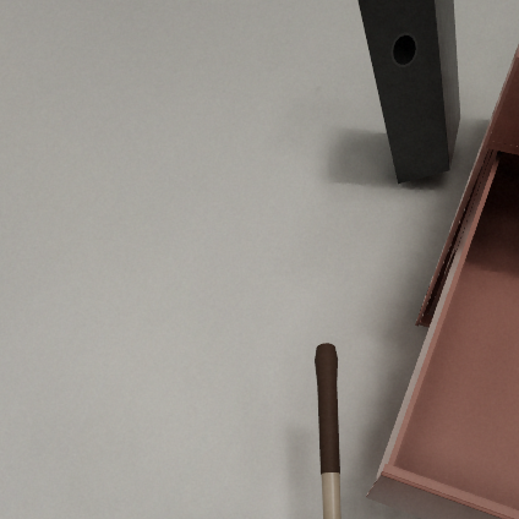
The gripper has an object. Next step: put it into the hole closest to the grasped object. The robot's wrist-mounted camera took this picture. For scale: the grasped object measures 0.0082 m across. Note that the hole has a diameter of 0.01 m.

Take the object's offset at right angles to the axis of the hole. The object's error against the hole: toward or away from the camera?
Toward

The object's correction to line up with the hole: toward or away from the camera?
Away

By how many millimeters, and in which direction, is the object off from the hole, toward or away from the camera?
1.6 mm toward the camera

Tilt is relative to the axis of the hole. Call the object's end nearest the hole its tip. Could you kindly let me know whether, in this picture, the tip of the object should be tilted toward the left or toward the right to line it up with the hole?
The tip should be tilted toward the right.

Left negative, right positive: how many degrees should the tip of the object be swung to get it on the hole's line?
15°

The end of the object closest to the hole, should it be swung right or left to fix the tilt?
It should be swung right.
